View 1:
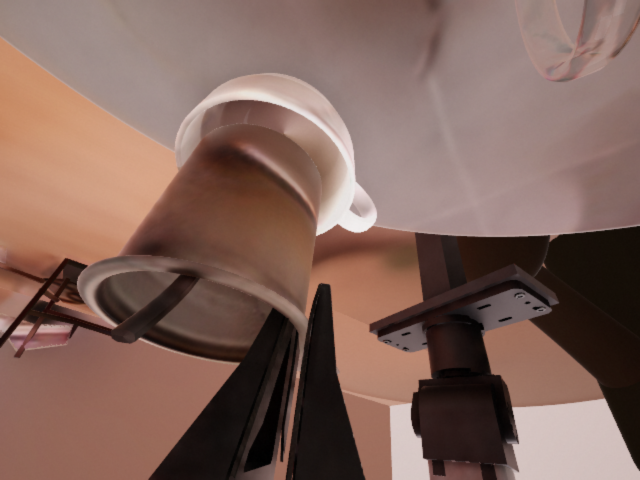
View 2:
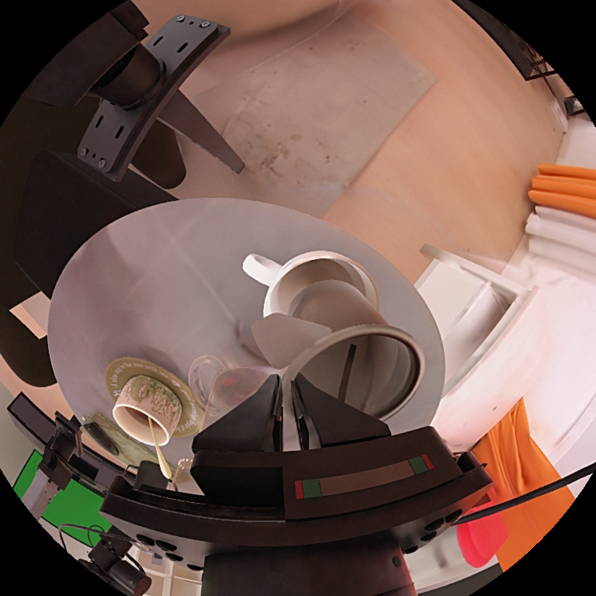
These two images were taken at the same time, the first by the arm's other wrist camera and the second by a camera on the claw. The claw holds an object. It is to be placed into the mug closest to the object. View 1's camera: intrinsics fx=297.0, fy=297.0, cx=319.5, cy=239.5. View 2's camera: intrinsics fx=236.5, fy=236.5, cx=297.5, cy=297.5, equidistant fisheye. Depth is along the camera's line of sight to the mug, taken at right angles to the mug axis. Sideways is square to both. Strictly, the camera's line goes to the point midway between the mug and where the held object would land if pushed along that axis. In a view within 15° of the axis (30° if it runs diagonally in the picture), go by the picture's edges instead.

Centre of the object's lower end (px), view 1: (258, 183)
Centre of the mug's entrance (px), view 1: (265, 184)
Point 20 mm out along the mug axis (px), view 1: (257, 209)
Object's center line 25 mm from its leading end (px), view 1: (246, 215)
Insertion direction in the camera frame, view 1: [0.11, -0.77, 0.63]
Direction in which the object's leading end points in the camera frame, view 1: [0.11, -0.76, 0.64]
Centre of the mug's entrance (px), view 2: (324, 314)
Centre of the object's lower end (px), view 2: (328, 320)
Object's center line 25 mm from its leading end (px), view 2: (334, 335)
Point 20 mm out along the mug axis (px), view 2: (329, 326)
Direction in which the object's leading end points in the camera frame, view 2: [-0.08, -0.39, 0.92]
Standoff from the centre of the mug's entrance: 3.6 mm
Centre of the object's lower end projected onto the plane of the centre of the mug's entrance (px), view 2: (327, 318)
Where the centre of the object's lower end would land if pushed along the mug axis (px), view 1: (260, 179)

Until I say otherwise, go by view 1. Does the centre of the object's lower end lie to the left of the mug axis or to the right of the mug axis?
Left

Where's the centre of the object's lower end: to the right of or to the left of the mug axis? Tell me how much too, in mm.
Left, 3.9 mm

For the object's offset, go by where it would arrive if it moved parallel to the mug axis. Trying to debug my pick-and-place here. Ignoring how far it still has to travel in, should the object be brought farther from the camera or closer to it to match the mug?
Farther

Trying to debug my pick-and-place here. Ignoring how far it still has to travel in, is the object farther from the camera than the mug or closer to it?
Closer
